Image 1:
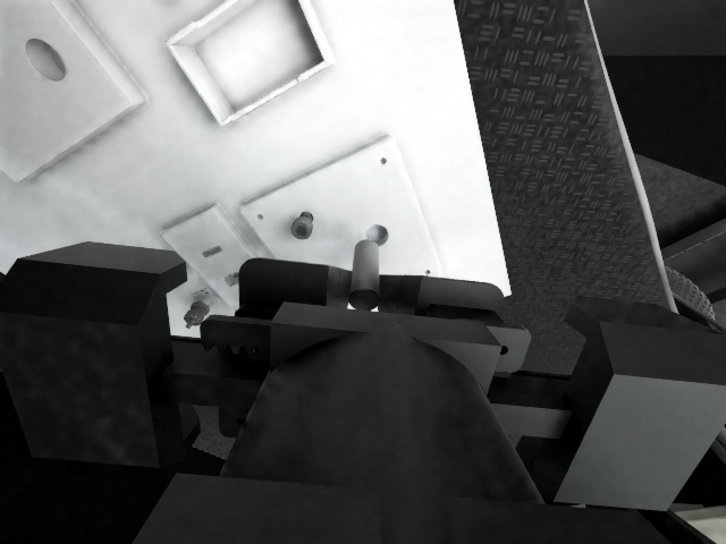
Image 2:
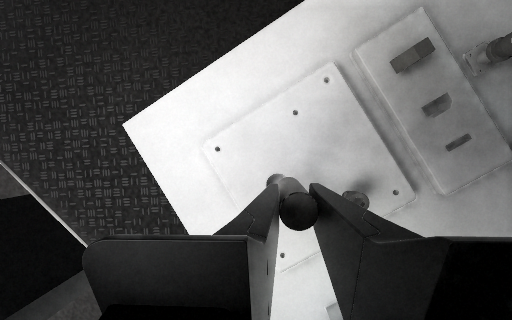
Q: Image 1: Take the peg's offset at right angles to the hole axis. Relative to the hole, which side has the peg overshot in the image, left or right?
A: Left
